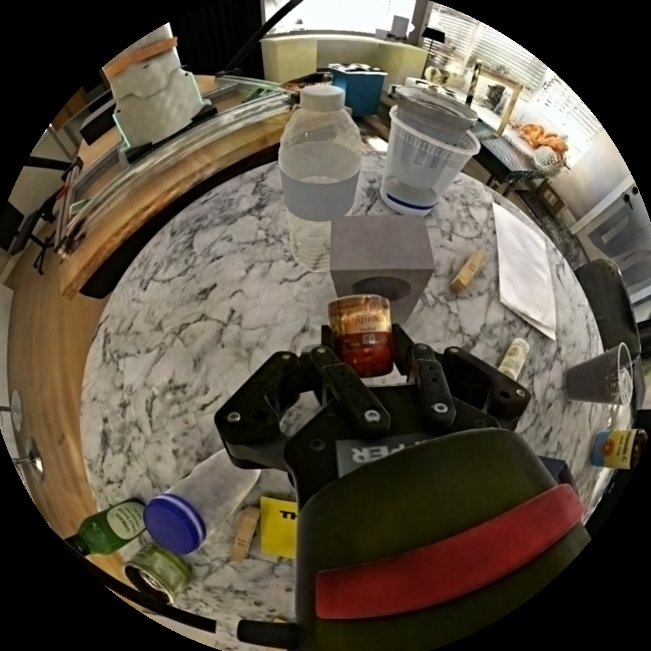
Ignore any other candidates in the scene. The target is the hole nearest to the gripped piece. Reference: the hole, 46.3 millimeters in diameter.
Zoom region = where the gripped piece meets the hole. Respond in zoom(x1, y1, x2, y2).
zoom(240, 230, 430, 420)
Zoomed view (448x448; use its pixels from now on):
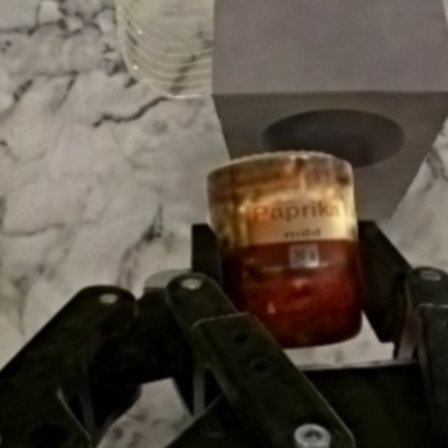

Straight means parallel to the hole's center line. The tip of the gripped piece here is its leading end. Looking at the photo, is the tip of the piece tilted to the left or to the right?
To the left.

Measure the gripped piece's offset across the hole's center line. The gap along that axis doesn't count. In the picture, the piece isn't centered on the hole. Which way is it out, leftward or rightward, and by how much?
Leftward, 17 mm

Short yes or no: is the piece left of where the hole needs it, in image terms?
Yes

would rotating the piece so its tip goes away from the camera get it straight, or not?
yes

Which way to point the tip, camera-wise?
Away from the camera.
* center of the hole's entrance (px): [332, 143]
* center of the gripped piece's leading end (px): [277, 164]
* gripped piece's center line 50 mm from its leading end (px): [291, 327]
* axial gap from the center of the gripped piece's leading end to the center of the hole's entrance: 7 mm
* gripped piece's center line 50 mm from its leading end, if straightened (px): [277, 328]
